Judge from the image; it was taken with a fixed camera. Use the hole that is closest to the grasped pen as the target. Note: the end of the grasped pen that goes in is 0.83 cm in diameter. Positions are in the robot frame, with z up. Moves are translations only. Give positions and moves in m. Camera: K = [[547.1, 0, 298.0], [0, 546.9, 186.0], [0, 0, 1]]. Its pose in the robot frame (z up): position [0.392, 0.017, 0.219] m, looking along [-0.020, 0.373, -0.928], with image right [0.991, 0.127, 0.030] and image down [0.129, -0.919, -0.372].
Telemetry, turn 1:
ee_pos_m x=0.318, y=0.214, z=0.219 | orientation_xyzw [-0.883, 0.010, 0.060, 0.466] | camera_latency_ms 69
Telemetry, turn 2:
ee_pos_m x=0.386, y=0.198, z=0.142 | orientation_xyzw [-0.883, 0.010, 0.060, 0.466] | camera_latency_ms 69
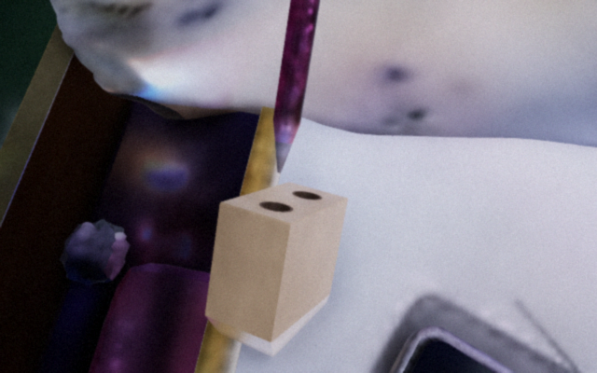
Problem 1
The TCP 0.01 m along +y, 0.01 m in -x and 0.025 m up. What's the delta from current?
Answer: x=-0.010, y=0.010, z=0.025
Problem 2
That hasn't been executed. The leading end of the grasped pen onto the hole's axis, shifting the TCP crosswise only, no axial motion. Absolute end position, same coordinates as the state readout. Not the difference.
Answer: x=0.387, y=0.200, z=0.139
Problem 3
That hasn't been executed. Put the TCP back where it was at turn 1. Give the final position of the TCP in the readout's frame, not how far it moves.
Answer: x=0.318, y=0.214, z=0.219
